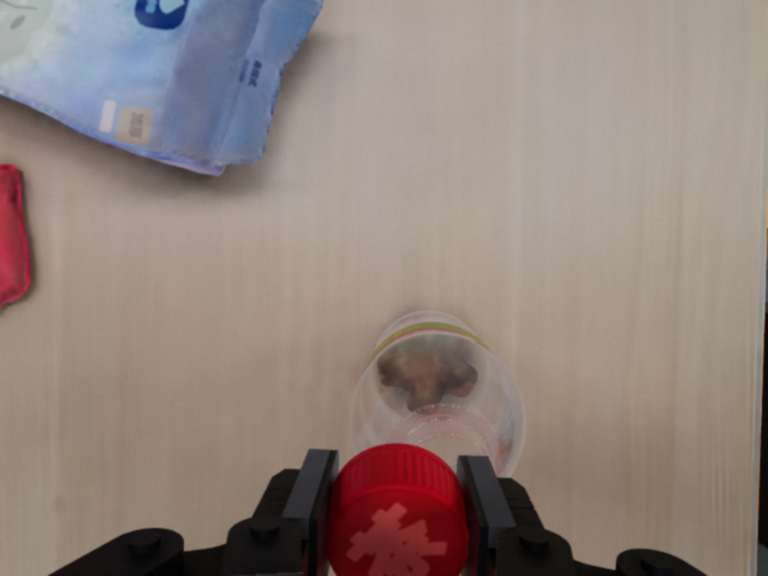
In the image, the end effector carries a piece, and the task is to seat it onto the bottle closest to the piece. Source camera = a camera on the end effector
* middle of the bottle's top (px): (446, 483)
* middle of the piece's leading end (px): (397, 502)
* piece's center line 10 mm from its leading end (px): (396, 530)
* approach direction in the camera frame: [0.05, -0.02, 1.00]
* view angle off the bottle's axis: 18 degrees
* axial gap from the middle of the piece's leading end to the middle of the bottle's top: 15.0 mm
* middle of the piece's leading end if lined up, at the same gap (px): (449, 505)
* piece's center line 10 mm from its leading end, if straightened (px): (395, 519)
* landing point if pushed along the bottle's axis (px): (399, 480)
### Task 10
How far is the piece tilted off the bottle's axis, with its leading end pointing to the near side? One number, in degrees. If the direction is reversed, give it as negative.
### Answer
13
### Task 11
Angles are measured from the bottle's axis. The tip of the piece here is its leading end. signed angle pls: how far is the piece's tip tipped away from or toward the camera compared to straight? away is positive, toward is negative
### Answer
-13°
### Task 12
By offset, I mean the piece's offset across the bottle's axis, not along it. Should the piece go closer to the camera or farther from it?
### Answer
Farther
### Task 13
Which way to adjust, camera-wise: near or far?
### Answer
Far.
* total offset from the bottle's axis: 11.6 mm
